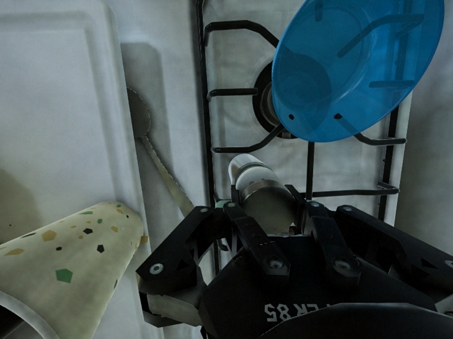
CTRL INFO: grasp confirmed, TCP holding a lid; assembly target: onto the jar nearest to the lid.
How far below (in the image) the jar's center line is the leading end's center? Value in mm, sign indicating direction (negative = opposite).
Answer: +9.5
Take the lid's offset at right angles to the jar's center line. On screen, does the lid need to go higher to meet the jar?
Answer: Yes
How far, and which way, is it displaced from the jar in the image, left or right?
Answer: 4.0 mm right
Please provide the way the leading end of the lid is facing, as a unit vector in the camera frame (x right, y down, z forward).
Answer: [-0.01, -0.32, 0.95]
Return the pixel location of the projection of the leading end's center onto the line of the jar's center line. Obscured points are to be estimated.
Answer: [260, 192]
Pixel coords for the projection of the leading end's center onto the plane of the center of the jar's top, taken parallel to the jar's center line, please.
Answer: [263, 200]
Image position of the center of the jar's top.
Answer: [258, 190]
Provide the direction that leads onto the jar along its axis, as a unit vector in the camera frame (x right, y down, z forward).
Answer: [-0.04, -0.20, 0.98]
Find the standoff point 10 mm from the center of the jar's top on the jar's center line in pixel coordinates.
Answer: [261, 194]
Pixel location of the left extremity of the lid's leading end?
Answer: [238, 203]
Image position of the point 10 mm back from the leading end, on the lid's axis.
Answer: [267, 209]
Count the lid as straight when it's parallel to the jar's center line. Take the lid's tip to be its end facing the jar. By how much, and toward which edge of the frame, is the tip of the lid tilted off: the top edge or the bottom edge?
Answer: 7° toward the top edge
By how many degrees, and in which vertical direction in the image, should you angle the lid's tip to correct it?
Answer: 7° down
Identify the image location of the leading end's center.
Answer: [265, 203]
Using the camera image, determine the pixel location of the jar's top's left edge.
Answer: [236, 190]
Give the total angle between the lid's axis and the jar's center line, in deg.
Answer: 7
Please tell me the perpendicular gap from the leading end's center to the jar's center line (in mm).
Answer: 10.4
